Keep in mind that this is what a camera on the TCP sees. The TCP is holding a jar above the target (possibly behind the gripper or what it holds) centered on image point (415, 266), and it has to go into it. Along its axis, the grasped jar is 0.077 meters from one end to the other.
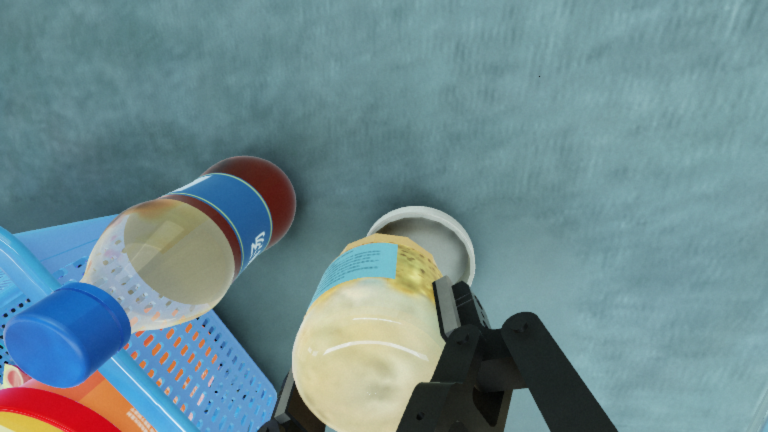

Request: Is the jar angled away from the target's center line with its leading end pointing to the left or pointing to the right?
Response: Left
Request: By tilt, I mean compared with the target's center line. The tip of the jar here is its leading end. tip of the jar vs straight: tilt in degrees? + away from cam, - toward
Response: +4.4°
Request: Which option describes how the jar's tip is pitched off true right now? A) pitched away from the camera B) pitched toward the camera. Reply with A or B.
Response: A
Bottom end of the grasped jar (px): (385, 286)
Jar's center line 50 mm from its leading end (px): (378, 343)
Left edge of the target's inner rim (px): (364, 254)
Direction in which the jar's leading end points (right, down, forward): [0.06, -0.32, 0.95]
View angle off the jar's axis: 29.0°
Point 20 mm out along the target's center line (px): (413, 283)
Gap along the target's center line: 26.8 mm
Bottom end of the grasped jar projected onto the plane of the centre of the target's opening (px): (392, 263)
